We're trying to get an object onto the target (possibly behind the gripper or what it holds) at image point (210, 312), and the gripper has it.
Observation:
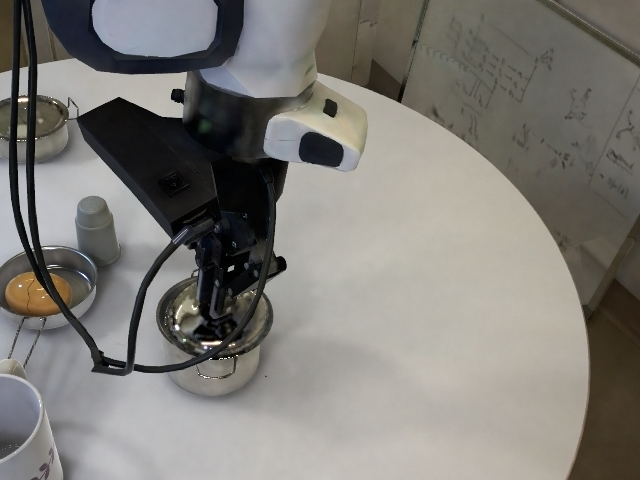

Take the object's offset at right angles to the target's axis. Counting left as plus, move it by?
7 mm
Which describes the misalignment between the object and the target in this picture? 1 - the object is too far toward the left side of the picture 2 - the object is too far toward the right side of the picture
2
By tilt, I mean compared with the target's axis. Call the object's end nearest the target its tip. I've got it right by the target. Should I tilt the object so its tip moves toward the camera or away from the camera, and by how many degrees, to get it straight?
Tip toward the camera, 2°
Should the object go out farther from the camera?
Yes
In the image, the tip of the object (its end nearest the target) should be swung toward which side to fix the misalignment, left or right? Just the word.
left
